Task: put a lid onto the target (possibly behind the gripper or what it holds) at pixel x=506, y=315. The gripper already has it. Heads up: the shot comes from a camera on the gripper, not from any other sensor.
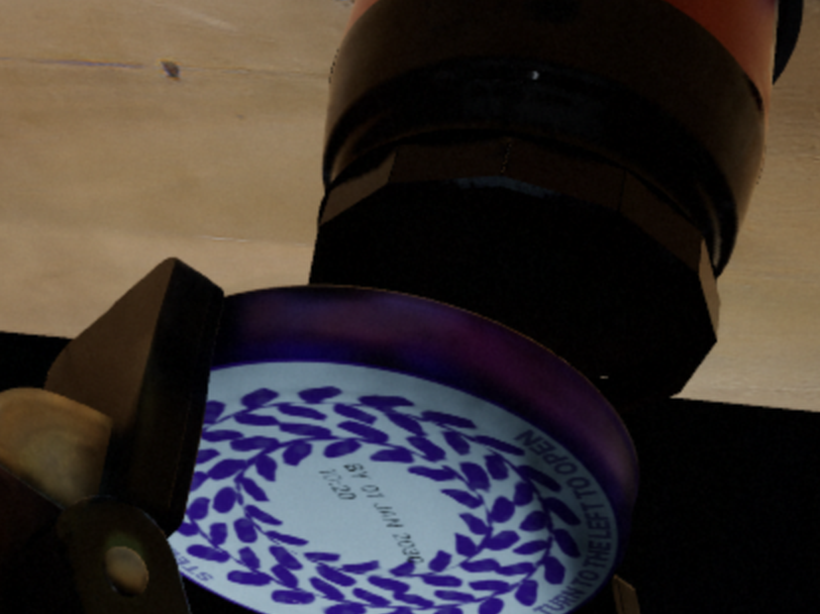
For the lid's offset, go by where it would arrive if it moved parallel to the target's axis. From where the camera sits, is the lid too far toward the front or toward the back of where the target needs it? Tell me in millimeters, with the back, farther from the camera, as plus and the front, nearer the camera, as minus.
-5.9 mm
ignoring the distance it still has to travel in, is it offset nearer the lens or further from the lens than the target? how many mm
nearer the lens, 5.9 mm
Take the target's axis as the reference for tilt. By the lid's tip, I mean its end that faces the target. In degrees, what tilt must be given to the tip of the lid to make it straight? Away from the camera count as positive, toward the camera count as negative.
-6°
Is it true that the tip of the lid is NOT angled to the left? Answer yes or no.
no
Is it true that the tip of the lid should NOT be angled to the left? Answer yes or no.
yes
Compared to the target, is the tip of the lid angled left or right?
Left.
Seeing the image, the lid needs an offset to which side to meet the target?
The right
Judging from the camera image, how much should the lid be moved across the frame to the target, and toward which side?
12.7 mm toward the right
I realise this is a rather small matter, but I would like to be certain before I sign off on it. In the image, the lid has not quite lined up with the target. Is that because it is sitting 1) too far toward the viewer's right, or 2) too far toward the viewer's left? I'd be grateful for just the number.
2
